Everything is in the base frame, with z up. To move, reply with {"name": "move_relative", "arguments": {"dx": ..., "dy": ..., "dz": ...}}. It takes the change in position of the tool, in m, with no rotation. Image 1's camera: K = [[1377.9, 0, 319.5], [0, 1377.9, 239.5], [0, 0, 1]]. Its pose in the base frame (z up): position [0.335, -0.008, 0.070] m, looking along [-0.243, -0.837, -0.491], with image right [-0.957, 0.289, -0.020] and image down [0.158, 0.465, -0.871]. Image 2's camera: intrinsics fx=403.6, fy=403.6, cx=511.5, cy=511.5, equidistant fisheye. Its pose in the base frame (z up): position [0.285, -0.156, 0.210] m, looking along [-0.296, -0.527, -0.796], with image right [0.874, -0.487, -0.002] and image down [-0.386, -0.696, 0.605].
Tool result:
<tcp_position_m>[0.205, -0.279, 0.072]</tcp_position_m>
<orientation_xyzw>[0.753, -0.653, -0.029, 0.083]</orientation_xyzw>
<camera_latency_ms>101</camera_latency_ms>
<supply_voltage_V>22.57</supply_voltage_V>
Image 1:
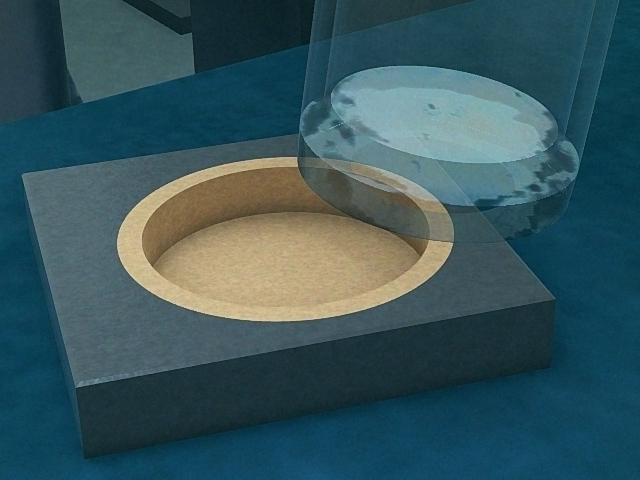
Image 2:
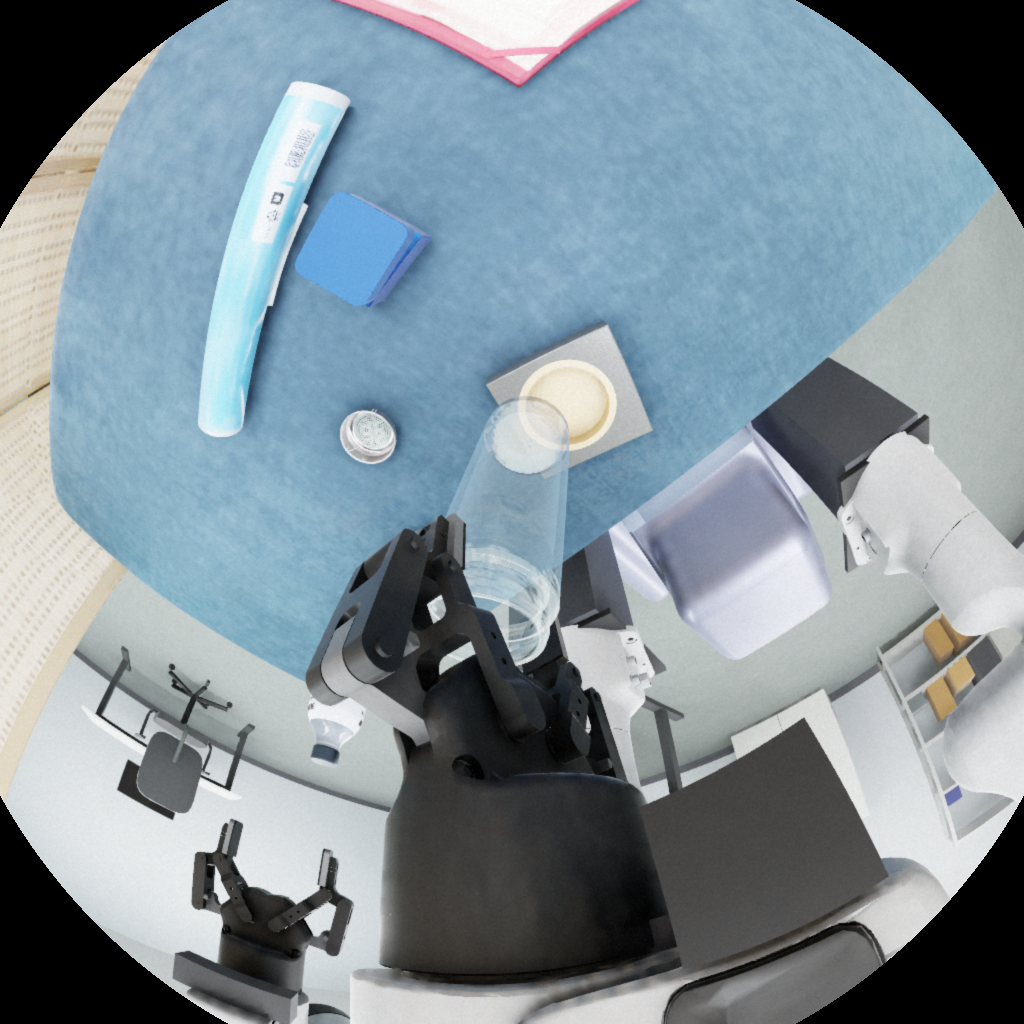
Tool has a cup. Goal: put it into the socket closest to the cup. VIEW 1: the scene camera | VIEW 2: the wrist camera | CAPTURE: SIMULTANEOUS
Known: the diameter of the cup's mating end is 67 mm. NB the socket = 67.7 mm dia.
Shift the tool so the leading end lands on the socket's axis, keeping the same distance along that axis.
{"name": "move_relative", "arguments": {"dx": 0.038, "dy": 0.003, "dz": 0.000}}
